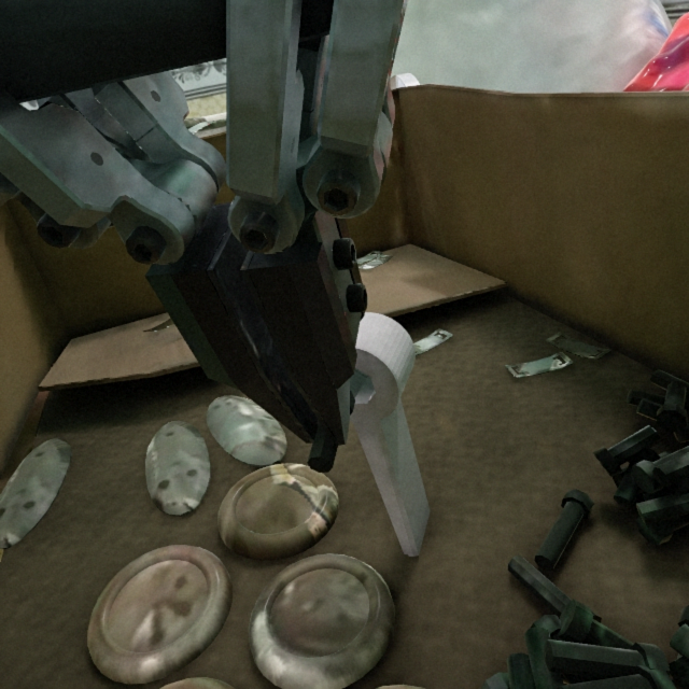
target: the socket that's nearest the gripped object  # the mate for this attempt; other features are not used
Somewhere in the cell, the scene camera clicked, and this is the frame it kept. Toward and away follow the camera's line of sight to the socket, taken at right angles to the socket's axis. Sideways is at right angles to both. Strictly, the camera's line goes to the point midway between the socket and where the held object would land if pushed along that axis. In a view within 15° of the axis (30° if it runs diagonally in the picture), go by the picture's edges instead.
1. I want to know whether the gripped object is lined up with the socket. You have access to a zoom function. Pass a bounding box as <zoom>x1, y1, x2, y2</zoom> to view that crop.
<zoom>270, 300, 450, 480</zoom>
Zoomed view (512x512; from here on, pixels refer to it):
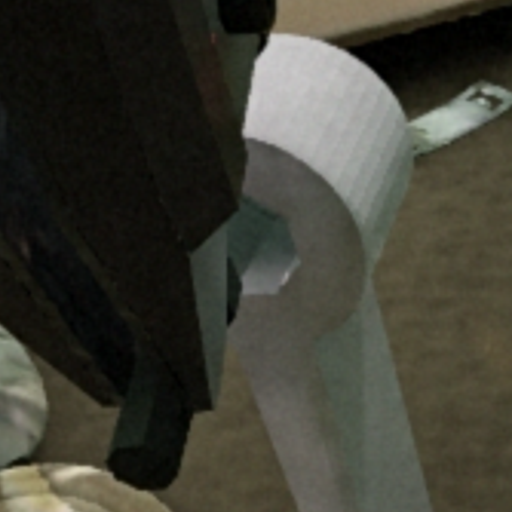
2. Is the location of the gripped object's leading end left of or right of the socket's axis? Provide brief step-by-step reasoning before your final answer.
Leading end at (192, 276), socket at (238, 245)
Gap along the axis ≈ 7.0 mm
Pushed straight in, it lands at (217, 233)
Its miss has a component of 23.7 px left
Scale that way ≈ 10.66 px/mm
Offset = 23.7 / 10.66 = 2.2 mm
=> Left
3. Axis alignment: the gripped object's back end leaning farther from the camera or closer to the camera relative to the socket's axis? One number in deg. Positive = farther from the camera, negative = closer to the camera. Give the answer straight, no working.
5
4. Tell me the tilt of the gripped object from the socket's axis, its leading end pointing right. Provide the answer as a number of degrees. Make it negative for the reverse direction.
-11
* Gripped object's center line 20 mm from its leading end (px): (145, 453)
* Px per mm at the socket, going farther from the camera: 8.2
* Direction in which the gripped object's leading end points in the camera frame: [0.18, -0.64, 0.75]
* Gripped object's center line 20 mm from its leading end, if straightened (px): (109, 420)
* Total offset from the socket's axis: 2.2 mm
